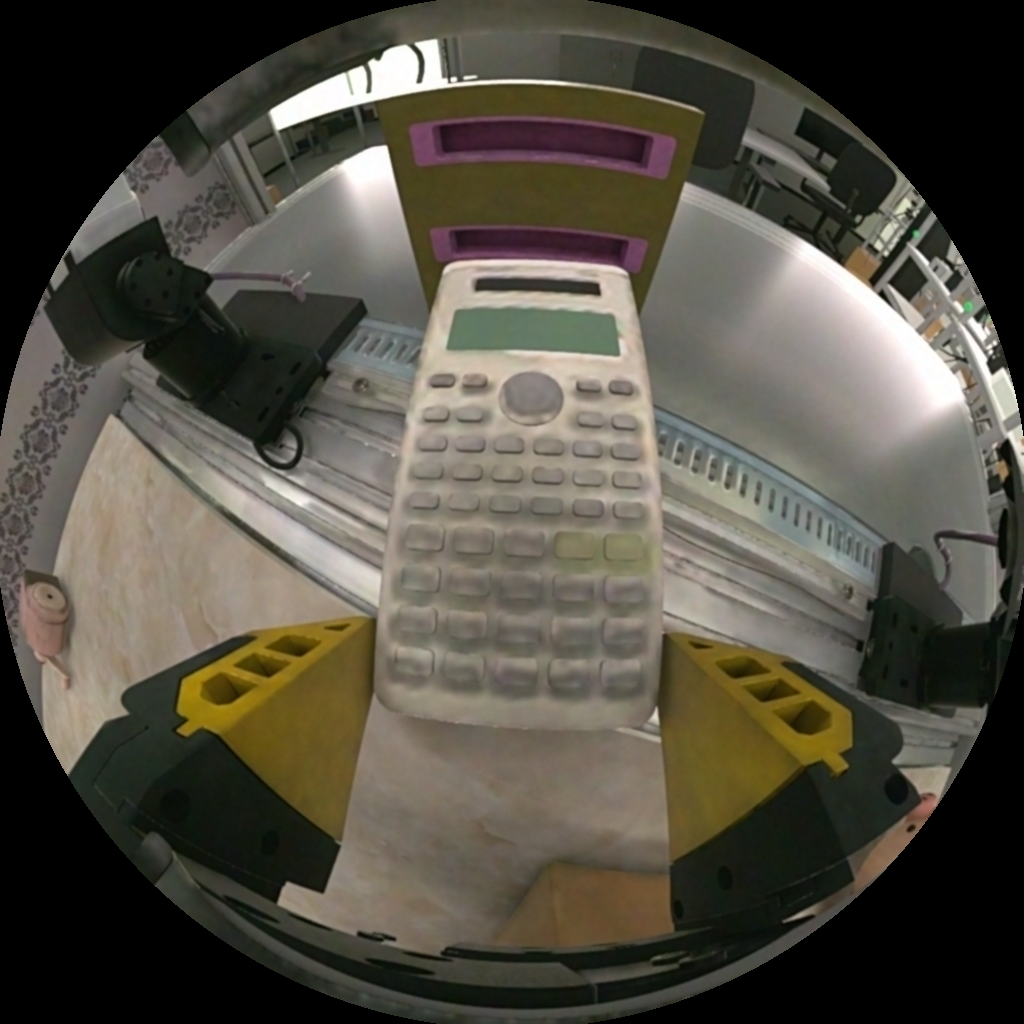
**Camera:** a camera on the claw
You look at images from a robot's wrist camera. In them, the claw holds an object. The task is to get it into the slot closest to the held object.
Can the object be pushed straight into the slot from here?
Yes. It's lined up and straight, so push it straight in.
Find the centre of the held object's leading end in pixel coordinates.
x=536, y=269
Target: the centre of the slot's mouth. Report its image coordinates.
x=538, y=244
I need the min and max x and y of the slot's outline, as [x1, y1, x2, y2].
[447, 230, 630, 267]
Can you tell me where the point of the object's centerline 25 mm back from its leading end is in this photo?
x=535, y=302
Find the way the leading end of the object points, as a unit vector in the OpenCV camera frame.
[0.06, -0.96, 0.28]
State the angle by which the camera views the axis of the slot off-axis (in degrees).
31
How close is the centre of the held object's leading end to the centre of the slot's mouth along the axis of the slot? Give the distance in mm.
20.5 mm
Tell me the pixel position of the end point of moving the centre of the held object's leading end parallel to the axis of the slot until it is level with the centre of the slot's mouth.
x=537, y=247
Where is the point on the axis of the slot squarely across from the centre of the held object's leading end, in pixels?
x=537, y=266
